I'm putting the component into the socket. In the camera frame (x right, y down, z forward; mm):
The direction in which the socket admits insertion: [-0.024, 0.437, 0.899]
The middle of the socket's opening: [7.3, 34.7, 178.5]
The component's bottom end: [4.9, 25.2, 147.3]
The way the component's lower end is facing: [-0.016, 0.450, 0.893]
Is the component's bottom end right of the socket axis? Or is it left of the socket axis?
left

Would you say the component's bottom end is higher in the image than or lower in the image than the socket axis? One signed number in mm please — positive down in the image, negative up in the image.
5

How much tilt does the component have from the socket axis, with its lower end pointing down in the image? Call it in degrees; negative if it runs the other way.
1
